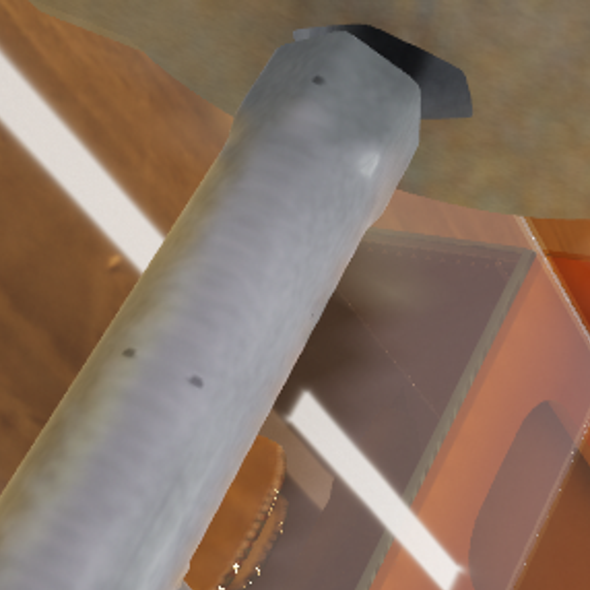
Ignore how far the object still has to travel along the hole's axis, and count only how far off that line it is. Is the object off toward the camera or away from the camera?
toward the camera

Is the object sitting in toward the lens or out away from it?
in

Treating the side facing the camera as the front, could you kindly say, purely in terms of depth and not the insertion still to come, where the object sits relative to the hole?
In front of it

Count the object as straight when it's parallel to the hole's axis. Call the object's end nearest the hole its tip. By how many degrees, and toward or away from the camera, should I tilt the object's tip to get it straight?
21 degrees, toward the camera.

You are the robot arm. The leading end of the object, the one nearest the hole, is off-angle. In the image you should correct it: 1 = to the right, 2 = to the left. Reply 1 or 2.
2

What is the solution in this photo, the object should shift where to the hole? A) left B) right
B
